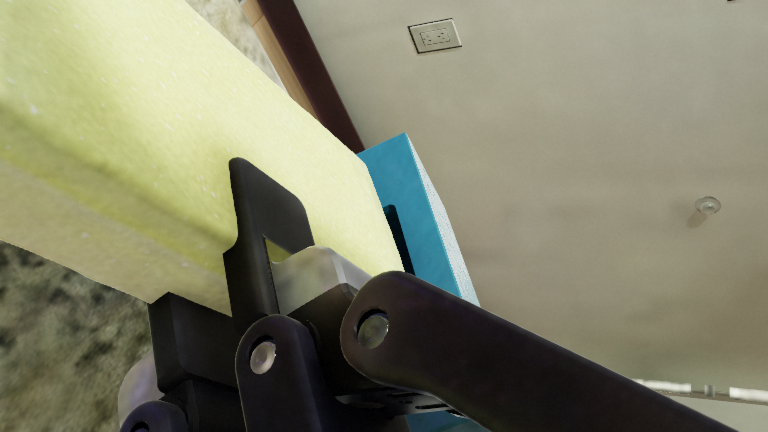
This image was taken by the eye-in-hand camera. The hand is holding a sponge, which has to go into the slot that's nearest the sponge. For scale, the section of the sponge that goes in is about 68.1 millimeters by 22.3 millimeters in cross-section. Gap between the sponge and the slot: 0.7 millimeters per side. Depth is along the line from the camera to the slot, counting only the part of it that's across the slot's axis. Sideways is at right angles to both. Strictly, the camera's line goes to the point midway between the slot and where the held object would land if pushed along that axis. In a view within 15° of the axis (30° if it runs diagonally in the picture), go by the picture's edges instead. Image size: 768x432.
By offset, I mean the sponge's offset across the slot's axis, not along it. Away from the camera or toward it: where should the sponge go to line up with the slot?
Away from it

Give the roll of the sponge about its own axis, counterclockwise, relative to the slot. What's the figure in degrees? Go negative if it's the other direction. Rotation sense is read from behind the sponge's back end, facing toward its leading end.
0

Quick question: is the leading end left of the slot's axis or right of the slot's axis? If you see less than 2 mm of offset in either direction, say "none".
none

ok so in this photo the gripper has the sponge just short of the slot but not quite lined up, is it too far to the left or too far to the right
too far to the right

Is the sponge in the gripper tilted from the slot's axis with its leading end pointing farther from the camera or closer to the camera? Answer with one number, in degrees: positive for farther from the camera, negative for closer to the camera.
+9

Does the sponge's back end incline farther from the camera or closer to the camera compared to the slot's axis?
Closer

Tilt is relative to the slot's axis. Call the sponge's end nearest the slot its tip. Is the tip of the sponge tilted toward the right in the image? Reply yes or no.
yes

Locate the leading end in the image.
(367, 270)

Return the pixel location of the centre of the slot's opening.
(379, 293)

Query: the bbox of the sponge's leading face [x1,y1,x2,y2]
[313, 165, 438, 396]

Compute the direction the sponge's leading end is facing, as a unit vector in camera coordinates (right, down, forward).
[0.51, 0.42, 0.75]

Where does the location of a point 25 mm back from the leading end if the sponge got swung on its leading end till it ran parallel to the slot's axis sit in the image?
(327, 211)

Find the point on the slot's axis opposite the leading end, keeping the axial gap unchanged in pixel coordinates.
(362, 269)

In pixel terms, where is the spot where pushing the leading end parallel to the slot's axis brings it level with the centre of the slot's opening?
(384, 294)
